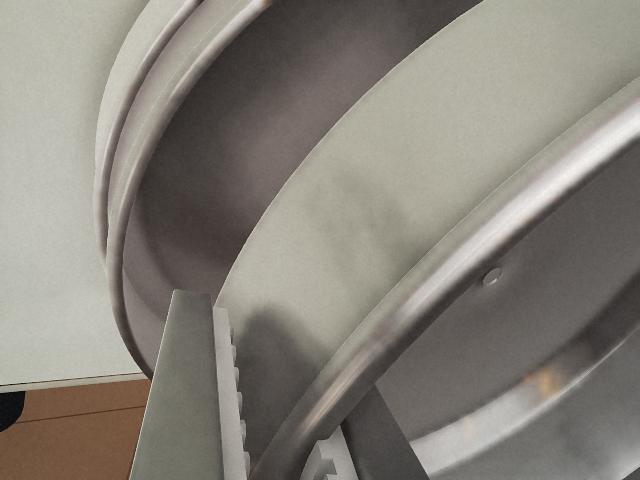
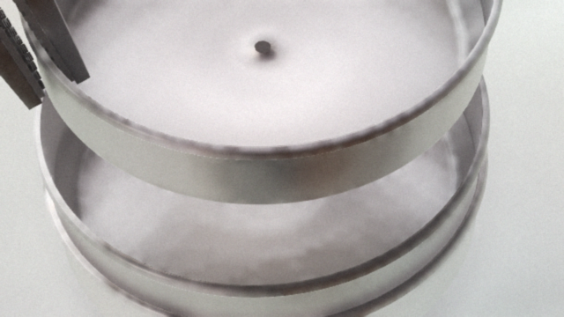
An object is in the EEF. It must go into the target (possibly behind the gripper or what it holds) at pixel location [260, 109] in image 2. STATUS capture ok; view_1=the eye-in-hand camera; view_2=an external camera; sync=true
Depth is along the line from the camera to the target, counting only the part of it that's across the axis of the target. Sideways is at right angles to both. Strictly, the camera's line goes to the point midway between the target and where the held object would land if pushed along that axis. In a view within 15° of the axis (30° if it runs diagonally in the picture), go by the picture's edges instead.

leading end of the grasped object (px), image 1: (487, 272)
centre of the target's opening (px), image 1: (415, 239)
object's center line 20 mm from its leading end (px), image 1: (548, 331)
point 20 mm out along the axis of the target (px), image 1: (460, 286)
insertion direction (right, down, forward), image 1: [-0.43, -0.57, 0.70]
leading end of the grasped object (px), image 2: (262, 50)
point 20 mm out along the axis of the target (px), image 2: (257, 69)
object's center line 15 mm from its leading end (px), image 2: (261, 19)
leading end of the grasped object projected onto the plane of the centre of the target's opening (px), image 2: (265, 94)
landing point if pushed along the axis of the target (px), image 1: (435, 222)

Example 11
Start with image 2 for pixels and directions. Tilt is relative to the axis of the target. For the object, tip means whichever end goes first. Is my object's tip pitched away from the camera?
Yes.

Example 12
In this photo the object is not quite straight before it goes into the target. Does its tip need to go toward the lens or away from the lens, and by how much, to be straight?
Toward the lens, 2°

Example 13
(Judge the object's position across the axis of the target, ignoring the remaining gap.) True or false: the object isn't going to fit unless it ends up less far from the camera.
True

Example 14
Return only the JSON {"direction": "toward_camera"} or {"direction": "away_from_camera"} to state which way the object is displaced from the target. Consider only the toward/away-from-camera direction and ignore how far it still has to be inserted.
{"direction": "away_from_camera"}

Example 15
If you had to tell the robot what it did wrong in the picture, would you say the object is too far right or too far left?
I'd say it's too far right.

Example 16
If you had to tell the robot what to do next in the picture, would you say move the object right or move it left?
I'd say move it left.
